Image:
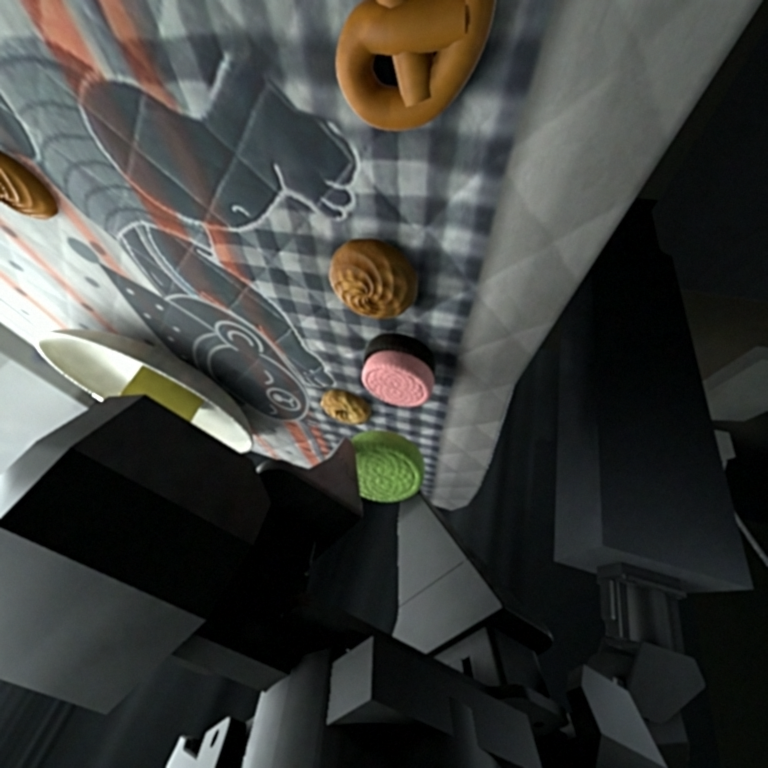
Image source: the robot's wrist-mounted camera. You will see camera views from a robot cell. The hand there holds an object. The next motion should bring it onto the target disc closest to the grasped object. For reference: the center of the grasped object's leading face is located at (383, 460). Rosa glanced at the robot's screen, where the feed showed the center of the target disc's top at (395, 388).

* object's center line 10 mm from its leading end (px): (380, 475)
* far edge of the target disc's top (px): (390, 404)
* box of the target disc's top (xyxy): [362, 366, 429, 407]
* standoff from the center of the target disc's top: 38.3 mm
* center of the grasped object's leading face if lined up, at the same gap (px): (373, 452)
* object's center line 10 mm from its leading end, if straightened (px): (377, 479)
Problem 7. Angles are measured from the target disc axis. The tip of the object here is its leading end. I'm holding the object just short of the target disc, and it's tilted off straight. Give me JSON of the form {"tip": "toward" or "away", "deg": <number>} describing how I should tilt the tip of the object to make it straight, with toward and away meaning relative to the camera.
{"tip": "toward", "deg": 23}
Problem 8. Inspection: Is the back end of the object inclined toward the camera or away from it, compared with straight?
The back end is inclined 23° toward the camera.
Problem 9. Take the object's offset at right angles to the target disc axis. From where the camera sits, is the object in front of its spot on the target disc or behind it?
behind
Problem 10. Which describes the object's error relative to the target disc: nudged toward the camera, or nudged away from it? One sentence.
It's nudged away from the camera.
